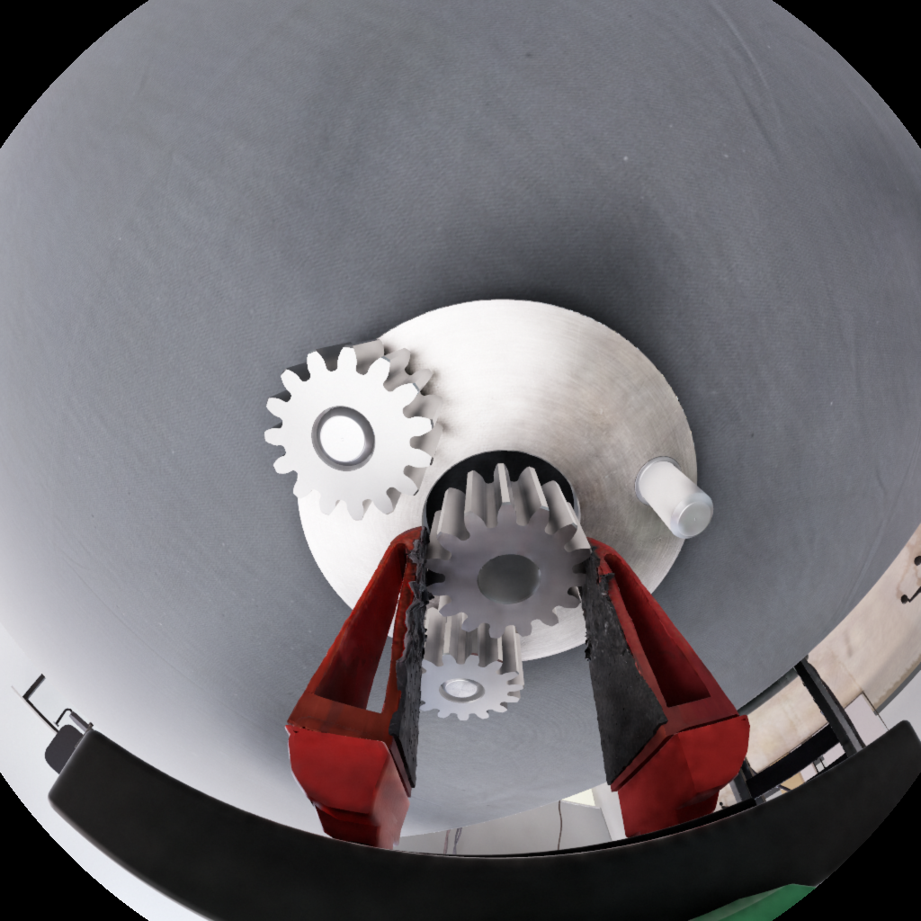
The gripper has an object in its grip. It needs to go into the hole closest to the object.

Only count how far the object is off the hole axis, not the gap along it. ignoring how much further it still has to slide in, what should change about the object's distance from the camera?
make it farther

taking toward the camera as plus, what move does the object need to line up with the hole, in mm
-3 mm
